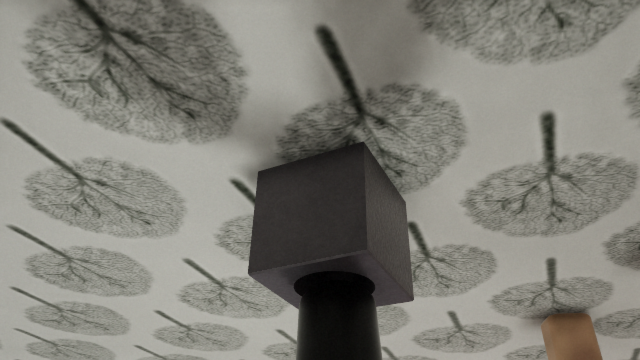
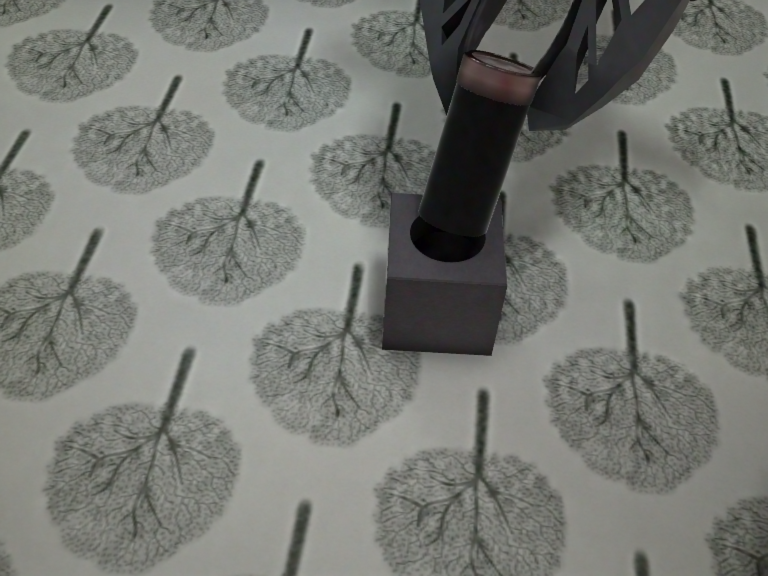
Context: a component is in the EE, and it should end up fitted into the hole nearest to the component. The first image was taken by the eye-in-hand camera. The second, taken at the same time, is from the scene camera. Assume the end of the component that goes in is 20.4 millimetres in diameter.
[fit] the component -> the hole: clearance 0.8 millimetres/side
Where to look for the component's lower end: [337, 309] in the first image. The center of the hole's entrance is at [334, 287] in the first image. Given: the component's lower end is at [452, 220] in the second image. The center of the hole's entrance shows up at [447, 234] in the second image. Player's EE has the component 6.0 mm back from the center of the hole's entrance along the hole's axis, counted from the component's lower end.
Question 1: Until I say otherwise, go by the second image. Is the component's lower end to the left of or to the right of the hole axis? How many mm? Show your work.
Leading end at [452, 220], hole at [447, 234]
Gap along the axis ≈ 6.0 mm
Pushed straight in, it lands at [450, 235]
Its miss has a component of 2.9 px to the right
Scale that way ≈ 3.46 px/mm
Offset = 2.9 / 3.46 = 0.8 mm
=> right, 0.8 mm

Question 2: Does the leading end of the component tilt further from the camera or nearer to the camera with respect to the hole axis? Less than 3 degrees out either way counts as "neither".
nearer

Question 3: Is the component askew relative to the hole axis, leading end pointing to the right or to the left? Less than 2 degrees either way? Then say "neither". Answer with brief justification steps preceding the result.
Leading end at [452, 220]
30 mm back along its center line: [484, 120]
If it were straight, that would be at [464, 137]
The difference has a component of 17.8 px to the right
At about 3.8 px/mm, that's 17.8 / 3.8 = 4.7 mm
Its tail end leans asin(4.7 / 30) = 9° that way, so its leading end points to the left
=> left

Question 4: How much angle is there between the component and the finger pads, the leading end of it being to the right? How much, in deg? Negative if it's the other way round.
0
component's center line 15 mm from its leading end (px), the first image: [338, 354]
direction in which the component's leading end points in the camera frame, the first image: [0.01, -0.51, 0.86]
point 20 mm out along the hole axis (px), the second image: [455, 182]
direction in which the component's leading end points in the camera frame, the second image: [-0.25, 0.87, 0.43]
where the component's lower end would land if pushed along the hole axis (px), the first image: [337, 287]

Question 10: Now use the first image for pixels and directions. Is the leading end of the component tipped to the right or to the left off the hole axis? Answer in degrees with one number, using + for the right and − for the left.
-1
